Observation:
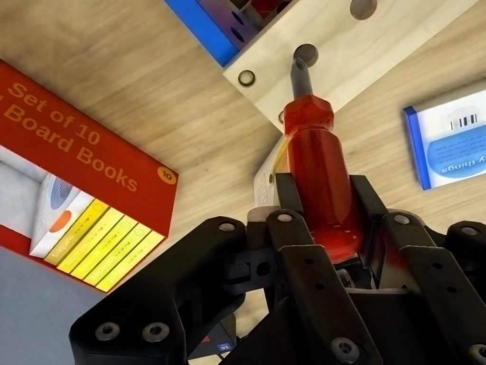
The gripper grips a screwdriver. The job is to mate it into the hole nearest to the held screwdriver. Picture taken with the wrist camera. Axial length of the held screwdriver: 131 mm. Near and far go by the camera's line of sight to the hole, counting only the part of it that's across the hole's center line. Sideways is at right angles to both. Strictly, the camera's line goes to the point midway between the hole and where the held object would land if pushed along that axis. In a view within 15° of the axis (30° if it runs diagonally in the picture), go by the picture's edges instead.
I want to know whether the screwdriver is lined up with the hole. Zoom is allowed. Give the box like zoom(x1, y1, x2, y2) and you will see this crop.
zoom(260, 30, 360, 130)
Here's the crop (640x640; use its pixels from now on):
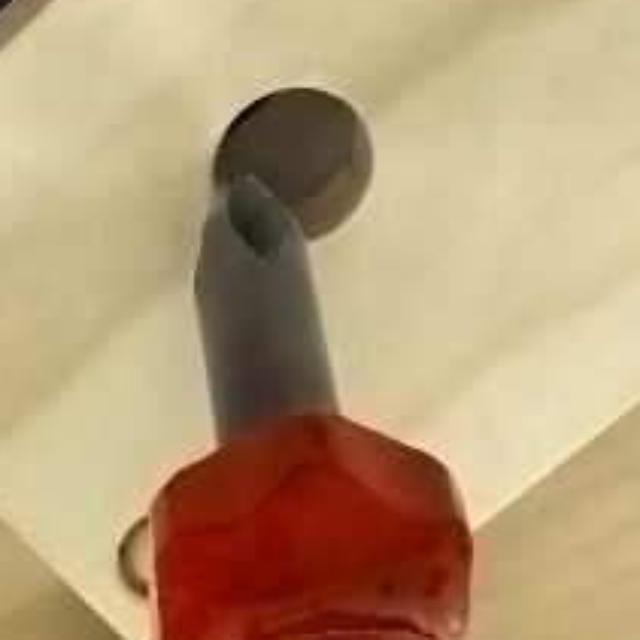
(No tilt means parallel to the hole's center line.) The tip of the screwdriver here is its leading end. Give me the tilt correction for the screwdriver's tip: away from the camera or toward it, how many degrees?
Away from the camera, 8°
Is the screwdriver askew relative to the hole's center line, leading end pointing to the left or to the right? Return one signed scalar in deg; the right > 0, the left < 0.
5
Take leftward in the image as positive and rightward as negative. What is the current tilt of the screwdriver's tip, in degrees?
-5°
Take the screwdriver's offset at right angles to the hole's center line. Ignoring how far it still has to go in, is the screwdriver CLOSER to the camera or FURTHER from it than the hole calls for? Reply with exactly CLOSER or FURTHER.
CLOSER
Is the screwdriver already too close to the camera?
Yes
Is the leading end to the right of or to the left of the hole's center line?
left
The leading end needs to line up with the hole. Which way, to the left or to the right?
right
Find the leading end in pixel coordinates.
[236, 191]
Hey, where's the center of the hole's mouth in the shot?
[293, 168]
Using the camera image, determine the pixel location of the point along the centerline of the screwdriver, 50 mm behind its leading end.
[295, 525]
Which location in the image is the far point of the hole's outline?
[319, 237]
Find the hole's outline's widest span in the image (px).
165 px
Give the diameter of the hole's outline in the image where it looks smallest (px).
148 px
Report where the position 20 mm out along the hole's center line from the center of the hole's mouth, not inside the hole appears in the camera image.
[326, 251]
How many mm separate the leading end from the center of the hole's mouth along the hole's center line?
6.3 mm
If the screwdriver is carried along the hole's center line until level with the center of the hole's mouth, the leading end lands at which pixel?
[228, 166]
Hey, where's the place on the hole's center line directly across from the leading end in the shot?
[303, 193]
